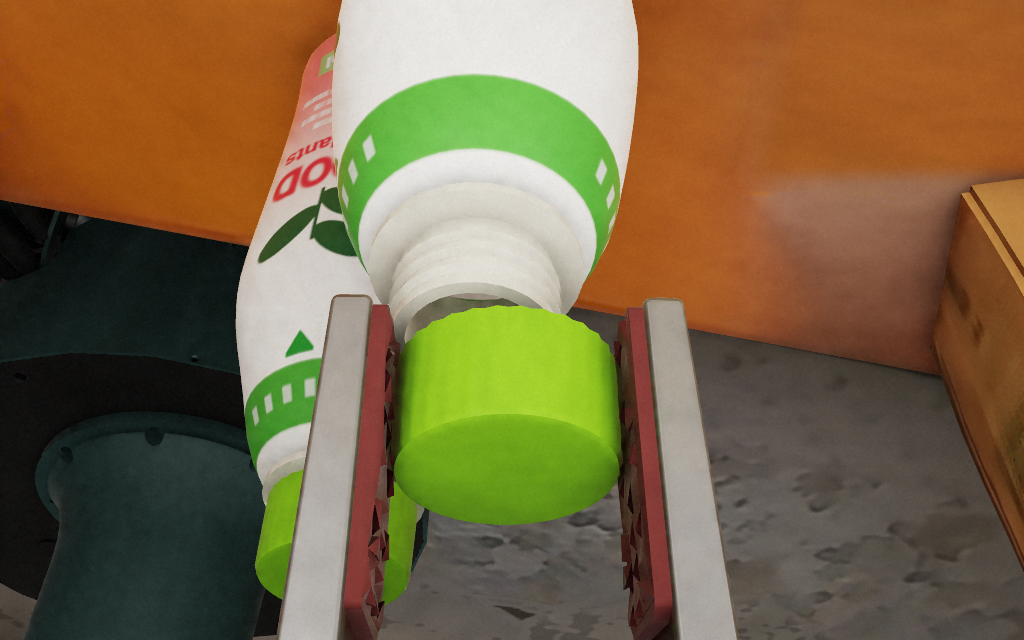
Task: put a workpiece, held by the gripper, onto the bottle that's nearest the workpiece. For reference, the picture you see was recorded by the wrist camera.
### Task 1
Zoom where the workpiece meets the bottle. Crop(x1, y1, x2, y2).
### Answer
crop(280, 150, 730, 600)
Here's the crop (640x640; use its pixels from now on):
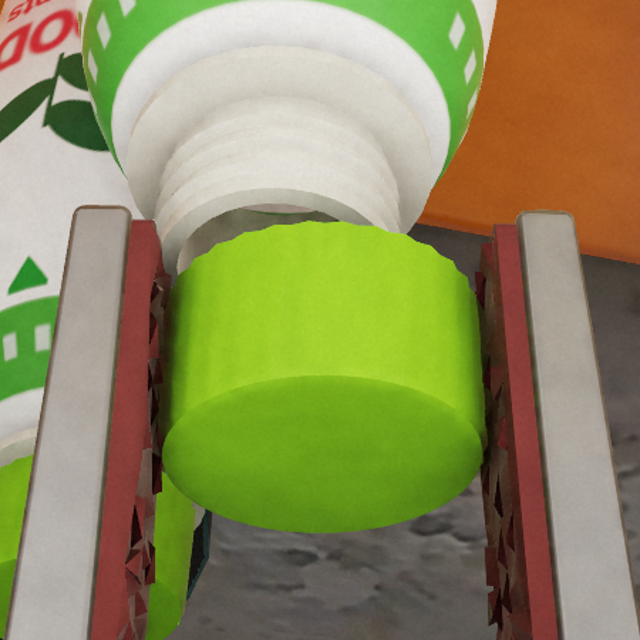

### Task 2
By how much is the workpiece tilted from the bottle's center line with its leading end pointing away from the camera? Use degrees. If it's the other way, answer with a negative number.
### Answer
-5.4

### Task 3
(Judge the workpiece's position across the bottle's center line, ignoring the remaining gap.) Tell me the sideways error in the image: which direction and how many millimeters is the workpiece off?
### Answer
Right, 4.8 mm

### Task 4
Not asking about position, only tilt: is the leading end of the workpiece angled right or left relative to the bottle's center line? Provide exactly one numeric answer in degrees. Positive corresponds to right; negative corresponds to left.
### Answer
-0.6
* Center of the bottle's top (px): (276, 274)
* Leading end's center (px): (321, 320)
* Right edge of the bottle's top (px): (395, 276)
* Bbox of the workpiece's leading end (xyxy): [165, 220, 477, 402]
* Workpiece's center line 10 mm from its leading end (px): (322, 406)
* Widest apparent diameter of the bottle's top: 238 px
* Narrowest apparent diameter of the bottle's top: 161 px
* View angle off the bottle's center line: 47.3°
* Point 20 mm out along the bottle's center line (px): (270, 431)
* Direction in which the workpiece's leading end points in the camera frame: [-0.01, -0.78, 0.63]
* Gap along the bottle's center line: 6.5 mm
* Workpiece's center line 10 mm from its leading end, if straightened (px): (321, 400)
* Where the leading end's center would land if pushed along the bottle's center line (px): (321, 273)
